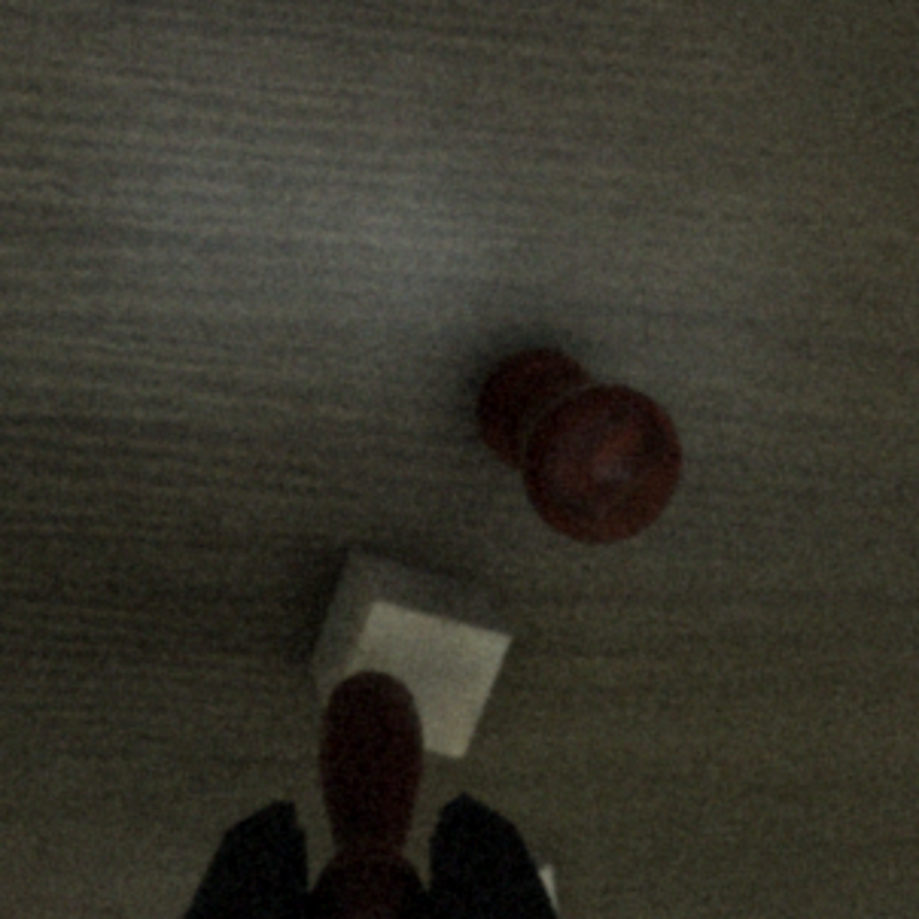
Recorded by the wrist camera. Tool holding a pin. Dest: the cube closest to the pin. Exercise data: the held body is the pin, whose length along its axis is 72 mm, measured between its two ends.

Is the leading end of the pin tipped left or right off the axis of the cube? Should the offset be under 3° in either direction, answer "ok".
right
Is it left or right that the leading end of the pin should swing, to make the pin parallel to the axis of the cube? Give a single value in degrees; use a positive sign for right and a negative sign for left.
-9
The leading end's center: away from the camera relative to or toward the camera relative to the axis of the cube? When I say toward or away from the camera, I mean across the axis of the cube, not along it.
toward
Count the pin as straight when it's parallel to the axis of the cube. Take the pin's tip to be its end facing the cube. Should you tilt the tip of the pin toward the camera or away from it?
toward
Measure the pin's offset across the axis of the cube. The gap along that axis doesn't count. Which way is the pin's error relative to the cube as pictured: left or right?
Left
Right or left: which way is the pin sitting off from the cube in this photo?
left
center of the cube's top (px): (420, 683)
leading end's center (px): (371, 709)
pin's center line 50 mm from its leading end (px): (369, 862)
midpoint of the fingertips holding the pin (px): (369, 857)
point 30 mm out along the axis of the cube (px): (452, 758)
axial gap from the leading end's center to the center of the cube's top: 9.4 mm
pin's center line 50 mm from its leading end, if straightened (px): (422, 861)
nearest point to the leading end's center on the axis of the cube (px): (429, 705)
